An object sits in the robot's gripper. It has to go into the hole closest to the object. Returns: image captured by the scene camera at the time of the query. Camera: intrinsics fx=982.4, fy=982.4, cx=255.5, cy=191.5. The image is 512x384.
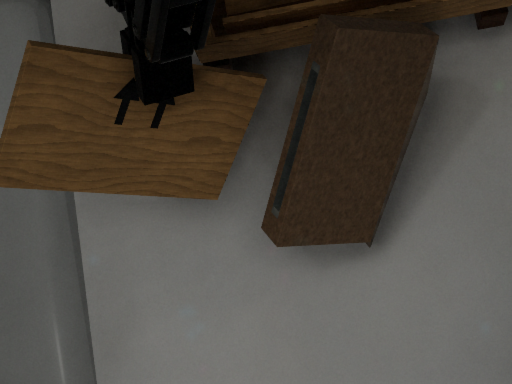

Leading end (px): (239, 139)
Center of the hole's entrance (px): (294, 142)
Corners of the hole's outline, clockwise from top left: (311, 68), (318, 73), (279, 212), (273, 205)
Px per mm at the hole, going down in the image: 2.8
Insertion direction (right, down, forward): [0.87, -0.02, 0.49]
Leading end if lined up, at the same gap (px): (280, 142)
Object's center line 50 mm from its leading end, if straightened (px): (114, 137)
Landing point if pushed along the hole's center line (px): (252, 139)
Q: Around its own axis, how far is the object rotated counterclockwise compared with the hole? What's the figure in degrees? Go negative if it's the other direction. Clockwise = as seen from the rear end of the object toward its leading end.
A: -5
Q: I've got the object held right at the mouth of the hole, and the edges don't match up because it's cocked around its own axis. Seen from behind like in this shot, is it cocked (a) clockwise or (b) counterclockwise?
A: a
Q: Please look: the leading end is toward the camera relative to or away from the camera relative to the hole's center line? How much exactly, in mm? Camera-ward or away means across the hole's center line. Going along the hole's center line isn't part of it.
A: Away, 30.2 mm
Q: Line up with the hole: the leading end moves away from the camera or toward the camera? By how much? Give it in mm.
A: Toward, 30.2 mm
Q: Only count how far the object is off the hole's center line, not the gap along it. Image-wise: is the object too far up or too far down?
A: Too far up
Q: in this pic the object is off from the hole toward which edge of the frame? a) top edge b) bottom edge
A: a
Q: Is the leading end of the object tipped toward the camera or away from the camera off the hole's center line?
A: Away
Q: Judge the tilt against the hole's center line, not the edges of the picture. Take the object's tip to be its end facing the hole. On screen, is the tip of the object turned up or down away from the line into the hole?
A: down
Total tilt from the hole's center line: 6°
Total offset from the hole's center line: 30.2 mm
